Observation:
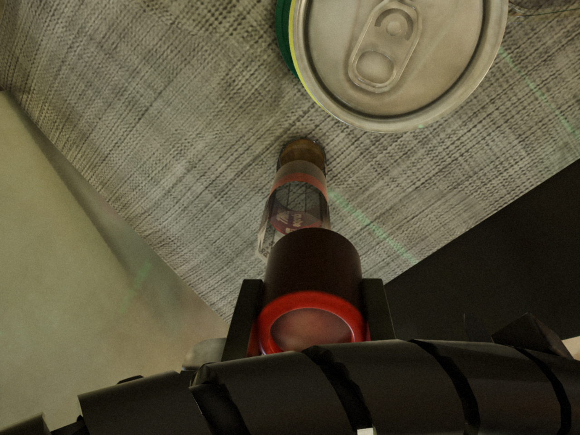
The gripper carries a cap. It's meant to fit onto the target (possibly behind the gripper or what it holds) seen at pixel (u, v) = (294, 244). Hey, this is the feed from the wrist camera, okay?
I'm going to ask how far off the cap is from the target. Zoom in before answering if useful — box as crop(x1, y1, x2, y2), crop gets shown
crop(200, 150, 420, 370)
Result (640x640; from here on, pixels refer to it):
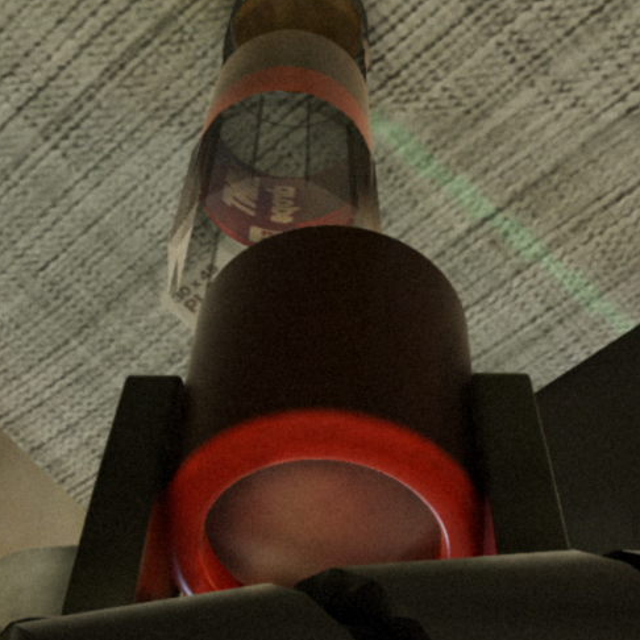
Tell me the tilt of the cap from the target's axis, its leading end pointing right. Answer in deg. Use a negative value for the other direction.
1
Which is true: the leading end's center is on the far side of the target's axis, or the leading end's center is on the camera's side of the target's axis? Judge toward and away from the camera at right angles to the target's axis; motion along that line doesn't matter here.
far side
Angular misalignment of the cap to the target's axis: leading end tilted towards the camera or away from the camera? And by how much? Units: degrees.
towards, 4 degrees
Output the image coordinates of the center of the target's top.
[275, 274]
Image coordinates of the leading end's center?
[330, 340]
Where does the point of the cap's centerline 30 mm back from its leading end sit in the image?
[328, 496]
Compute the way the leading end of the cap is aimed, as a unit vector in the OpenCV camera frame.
[0.06, -0.50, 0.87]
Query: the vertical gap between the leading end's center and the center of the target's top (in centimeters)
1.19 cm
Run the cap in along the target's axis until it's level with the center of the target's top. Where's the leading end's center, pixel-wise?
[330, 296]
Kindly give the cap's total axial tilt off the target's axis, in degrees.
4 degrees
